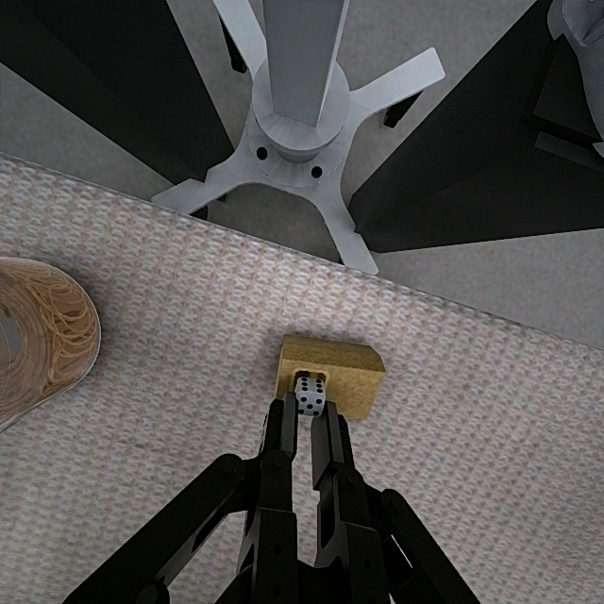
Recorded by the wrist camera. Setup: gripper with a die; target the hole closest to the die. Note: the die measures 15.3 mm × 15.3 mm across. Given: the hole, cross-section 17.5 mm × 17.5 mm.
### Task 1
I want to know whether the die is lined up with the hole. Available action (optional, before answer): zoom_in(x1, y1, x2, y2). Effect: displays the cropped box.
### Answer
zoom_in(250, 340, 350, 440)
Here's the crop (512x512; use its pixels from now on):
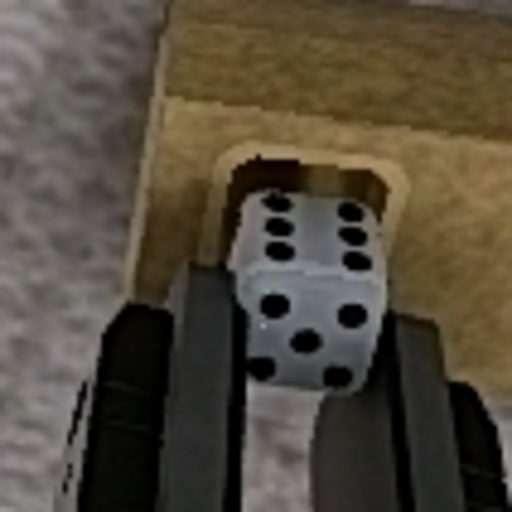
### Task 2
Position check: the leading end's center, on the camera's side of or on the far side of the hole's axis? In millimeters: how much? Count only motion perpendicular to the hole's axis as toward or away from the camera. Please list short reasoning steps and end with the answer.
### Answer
Leading end at (299, 243), hole at (301, 221)
Gap along the axis ≈ 3.1 mm
Pushed straight in, it lands at (299, 222)
Its miss has a component of 1.0 px away from the camera
Scale that way ≈ 6.59 px/mm
Offset = 1.0 / 6.59 = 0.2 mm
So: 0.2 mm to the far side
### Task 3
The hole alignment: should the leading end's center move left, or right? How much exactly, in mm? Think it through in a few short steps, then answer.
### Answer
Leading end at (299, 243), hole at (301, 221)
Gap along the axis ≈ 3.1 mm
Pushed straight in, it lands at (299, 222)
Its miss has a component of 2.1 px left
Scale that way ≈ 9.03 px/mm
Offset = 2.1 / 9.03 = 0.2 mm
So: 0.2 mm right
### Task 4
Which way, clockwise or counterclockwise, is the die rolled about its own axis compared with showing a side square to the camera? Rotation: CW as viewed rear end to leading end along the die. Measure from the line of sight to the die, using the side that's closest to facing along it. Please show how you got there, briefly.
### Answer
Across its leading end, its midline runs from (233, 235) to (365, 251)
Square to the camera, that would run from (233, 247) to (366, 239)
So it's rolled about 13° clockwise
So: clockwise
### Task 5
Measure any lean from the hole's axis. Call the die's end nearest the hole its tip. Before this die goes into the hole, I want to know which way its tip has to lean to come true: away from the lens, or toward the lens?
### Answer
Toward the lens
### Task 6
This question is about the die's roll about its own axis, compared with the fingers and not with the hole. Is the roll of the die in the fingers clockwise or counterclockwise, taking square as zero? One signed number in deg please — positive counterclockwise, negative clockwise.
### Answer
9
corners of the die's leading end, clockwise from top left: (244, 179), (378, 197), (352, 304), (222, 288)
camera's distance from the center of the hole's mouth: 17.4 cm
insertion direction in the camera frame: [0.00, -0.50, 0.87]
